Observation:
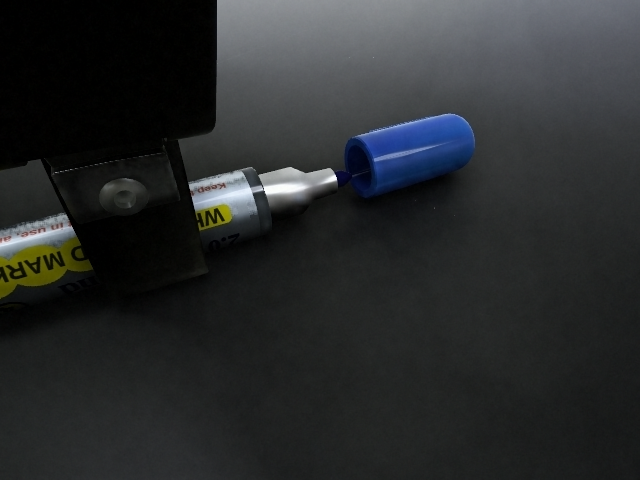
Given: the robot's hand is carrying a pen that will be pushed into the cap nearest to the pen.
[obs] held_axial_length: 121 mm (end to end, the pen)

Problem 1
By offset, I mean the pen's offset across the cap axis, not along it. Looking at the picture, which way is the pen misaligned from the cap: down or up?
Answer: Down
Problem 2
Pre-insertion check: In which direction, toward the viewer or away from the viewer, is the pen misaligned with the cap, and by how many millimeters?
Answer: Away from the viewer, 2 mm
